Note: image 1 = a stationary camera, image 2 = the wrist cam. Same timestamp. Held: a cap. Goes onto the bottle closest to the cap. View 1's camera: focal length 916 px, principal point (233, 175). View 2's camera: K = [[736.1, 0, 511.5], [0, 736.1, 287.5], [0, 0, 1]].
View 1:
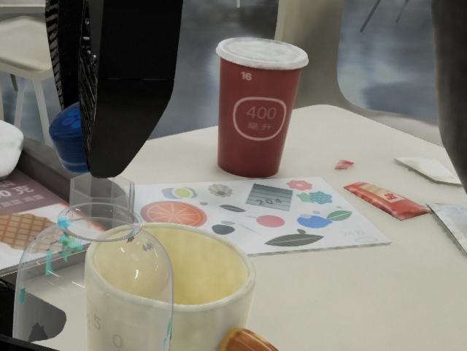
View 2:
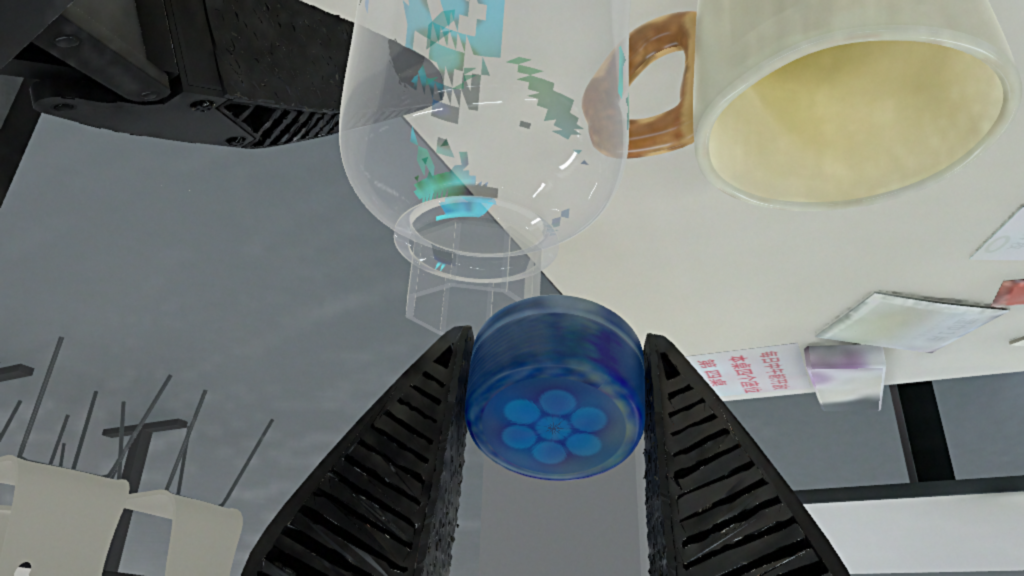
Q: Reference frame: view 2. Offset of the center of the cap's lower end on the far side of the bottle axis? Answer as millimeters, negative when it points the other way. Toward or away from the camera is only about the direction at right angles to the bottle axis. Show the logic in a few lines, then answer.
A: View 2: leading end at (557, 359), bottle at (470, 313)
View 1: leading end at (100, 150), bottle at (102, 185)
Let g be the gap along the axis, d the offset away from view 2's camera, and s the offset to the right in view 2
s ≈ 16.4 mm
In view 2 it looks 7.0 mm out along the axis: 0.91 g + 0.41 d - 0.03 s = 7.0
In view 1 it looks -1.8 mm across the axis (right is positive): 0.98 d - 0.19 s = -1.8
Solving: g = 7.6 mm, d = 1.3 mm
Answer: +1.3
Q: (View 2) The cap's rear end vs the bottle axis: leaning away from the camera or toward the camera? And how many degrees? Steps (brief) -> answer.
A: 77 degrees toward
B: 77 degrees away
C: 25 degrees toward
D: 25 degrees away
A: If it were straight, the cap would be seen about 69° from end-on
It's seen about 44° from end-on
Its rear end leans 69 - 44 = 25° toward the camera, so its leading end points away from the camera
Answer: C
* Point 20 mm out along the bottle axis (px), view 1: (105, 136)
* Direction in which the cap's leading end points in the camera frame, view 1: [0.29, 0.80, 0.52]
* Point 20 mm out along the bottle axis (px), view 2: (462, 418)
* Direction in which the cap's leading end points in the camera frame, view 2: [0.09, -0.62, 0.78]
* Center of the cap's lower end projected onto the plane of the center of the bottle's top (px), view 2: (558, 321)
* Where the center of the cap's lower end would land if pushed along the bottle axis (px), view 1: (99, 168)
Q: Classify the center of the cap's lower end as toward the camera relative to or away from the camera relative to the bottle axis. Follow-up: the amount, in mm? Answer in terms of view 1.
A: Away, 16.4 mm
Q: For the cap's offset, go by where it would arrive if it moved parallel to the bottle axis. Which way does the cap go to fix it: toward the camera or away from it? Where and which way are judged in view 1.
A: Toward the camera, 16.4 mm.
